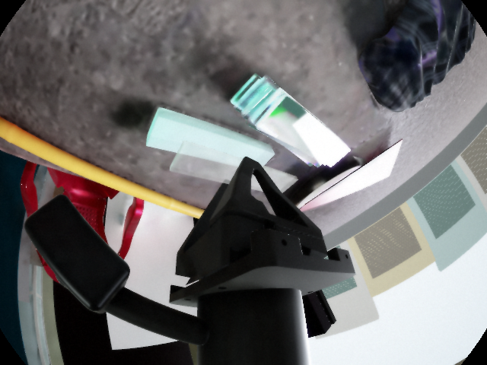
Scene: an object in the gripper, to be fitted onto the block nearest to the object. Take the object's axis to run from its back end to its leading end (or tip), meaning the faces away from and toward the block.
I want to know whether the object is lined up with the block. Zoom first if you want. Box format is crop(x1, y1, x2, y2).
crop(80, 20, 380, 320)
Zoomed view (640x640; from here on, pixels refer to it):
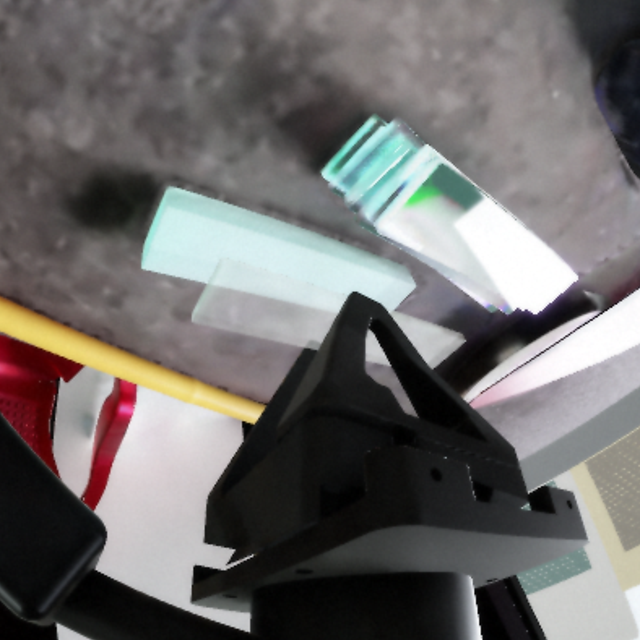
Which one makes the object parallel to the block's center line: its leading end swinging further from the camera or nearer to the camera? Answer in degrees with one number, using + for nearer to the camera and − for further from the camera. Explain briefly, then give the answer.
Leading end at (347,323)
10 mm back along its center line: (353,343)
If it were straight, that would be at (354,343)
The difference has a component of 0.4 px nearer to the camera
At about 1.42 px/mm, that's 0.4 / 1.42 = 0.3 mm
Its back end leans asin(0.3 / 10) = 2° that way, so its leading end points further from the camera
Answer: 2
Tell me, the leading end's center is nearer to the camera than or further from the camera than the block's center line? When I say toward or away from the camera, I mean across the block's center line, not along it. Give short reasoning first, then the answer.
Leading end at (347,323), block at (294,276)
Gap along the axis ≈ 24.2 mm
Pushed straight on, it lands at (331,281)
Its miss has a component of 16.7 px further from the camera
Scale that way ≈ 1.61 px/mm
Offset = 16.7 / 1.61 = 10.4 mm
Answer: Further
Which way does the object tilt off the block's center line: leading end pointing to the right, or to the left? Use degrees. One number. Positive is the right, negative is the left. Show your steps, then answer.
Leading end at (347,323)
10 mm back along its center line: (353,343)
If it were straight, that would be at (354,343)
The difference has a component of 1.1 px to the left
At about 2.6 px/mm, that's 1.1 / 2.6 = 0.4 mm
Its back end leans asin(0.4 / 10) = 2° that way, so its leading end points to the right
Answer: 2
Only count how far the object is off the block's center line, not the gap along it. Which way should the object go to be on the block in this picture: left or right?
left
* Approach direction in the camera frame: [-0.29, -0.79, 0.54]
